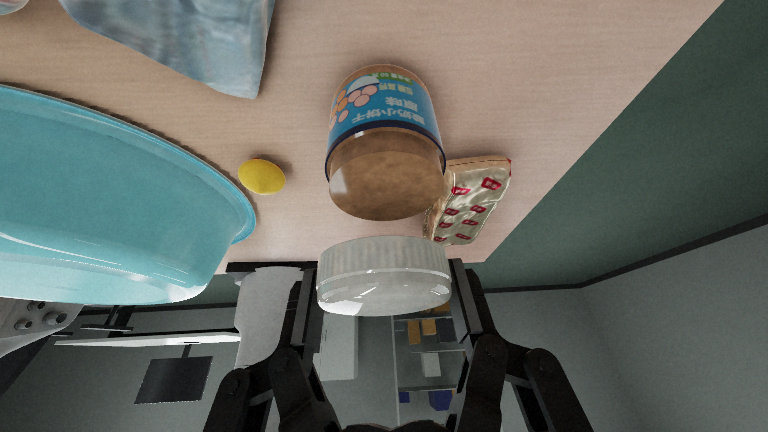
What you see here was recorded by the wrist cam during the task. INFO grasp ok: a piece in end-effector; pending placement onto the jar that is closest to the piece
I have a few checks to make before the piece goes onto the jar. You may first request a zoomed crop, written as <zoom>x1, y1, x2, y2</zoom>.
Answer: <zoom>260, 60, 540, 340</zoom>
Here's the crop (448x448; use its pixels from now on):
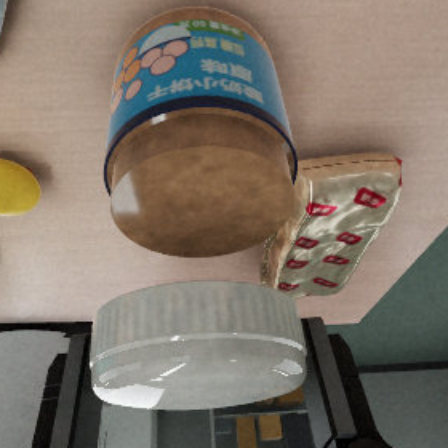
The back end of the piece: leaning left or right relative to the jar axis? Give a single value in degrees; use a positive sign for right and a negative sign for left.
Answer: +1
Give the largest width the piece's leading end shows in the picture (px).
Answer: 204 px
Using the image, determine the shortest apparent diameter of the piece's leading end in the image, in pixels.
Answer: 68 px
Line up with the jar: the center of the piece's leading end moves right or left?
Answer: right
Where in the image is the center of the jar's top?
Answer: [202, 213]
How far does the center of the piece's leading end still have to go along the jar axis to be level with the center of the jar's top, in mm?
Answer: 30.5 mm
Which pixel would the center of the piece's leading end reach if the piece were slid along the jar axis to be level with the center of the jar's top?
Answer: [193, 247]
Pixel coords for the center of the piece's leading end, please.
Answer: [196, 321]
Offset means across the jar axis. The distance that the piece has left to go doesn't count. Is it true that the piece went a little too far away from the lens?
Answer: Yes
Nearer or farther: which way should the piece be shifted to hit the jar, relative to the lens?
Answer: Nearer
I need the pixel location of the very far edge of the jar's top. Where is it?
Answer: [204, 258]
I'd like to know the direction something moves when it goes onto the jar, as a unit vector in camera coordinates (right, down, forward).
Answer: [-0.05, -0.86, 0.51]
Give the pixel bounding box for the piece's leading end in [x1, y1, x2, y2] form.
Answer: [93, 278, 297, 348]
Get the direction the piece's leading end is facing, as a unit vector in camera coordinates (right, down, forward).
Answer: [-0.06, -0.87, 0.49]
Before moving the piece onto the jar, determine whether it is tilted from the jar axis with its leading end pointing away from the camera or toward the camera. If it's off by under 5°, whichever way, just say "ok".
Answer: ok
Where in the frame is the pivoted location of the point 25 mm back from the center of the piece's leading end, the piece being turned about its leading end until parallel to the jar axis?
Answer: [200, 397]
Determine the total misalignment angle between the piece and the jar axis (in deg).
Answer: 1°
